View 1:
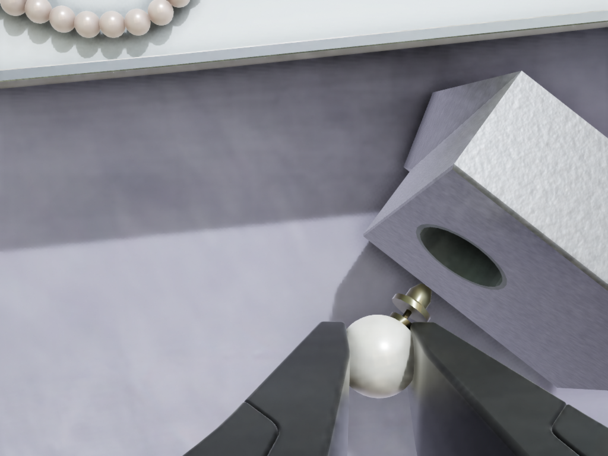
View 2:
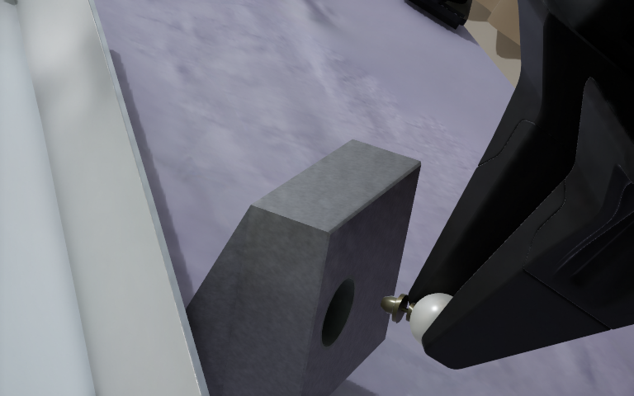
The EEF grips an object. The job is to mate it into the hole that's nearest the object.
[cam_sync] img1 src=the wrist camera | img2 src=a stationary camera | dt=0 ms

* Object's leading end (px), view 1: (426, 287)
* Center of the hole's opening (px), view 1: (459, 257)
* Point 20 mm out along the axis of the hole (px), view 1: (398, 346)
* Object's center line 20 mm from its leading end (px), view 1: (356, 387)
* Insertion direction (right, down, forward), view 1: [0.59, -0.76, 0.26]
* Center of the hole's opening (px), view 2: (338, 312)
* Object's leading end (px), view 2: (381, 301)
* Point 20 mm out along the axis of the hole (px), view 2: (416, 342)
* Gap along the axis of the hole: 11.2 mm
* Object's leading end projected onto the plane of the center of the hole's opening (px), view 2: (337, 285)
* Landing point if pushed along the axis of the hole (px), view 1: (462, 234)

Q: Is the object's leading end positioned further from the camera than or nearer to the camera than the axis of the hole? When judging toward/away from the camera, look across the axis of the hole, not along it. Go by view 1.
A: Nearer

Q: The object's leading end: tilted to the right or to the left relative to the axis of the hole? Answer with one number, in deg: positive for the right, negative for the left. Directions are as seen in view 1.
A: 0

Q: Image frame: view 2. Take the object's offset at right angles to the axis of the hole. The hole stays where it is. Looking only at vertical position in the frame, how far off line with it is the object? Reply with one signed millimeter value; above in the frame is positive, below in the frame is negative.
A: +5.8 mm

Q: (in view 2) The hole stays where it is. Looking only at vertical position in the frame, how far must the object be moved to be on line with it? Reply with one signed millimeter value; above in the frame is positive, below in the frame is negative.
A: -5.8 mm
